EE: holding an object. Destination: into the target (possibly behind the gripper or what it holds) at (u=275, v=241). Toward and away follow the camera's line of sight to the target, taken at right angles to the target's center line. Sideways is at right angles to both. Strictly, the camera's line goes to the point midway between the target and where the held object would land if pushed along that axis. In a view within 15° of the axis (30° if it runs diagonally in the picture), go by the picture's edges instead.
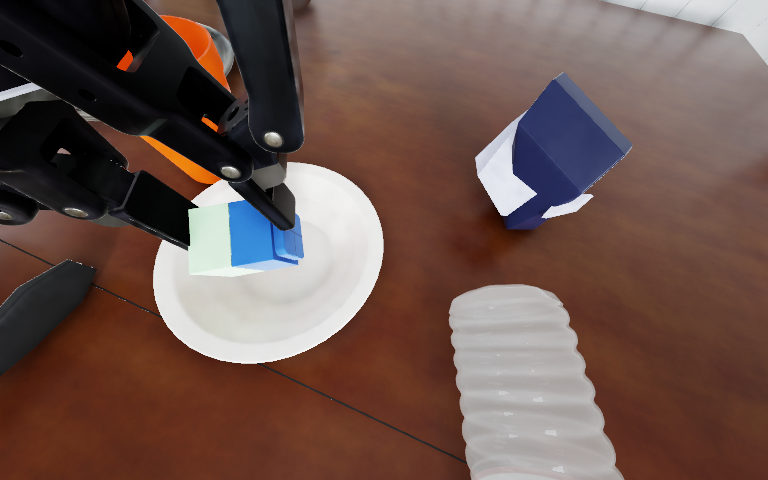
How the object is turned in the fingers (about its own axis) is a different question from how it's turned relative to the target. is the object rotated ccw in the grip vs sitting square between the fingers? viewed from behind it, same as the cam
no
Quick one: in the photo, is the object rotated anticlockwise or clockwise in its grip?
It's rotated clockwise in its grip.
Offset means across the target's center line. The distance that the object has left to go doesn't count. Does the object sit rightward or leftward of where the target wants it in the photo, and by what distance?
Leftward, 6 mm
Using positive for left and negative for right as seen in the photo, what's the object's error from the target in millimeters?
+6 mm
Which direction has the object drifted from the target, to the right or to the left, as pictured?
It has drifted to the left.
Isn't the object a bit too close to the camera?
Yes
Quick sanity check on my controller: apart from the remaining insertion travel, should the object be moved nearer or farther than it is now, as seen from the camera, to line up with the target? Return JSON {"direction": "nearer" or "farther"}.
{"direction": "farther"}
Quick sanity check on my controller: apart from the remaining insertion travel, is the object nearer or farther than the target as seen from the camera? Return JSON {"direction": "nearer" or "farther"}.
{"direction": "nearer"}
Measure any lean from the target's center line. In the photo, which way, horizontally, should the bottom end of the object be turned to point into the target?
Left
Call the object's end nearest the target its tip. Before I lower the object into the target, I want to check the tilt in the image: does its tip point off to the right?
Yes
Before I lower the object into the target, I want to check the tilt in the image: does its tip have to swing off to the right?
No
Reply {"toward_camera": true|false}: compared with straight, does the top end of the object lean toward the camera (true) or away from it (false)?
{"toward_camera": true}
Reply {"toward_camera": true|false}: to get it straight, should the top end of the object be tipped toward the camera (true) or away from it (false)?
{"toward_camera": false}
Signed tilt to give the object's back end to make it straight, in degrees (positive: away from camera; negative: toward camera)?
+9°
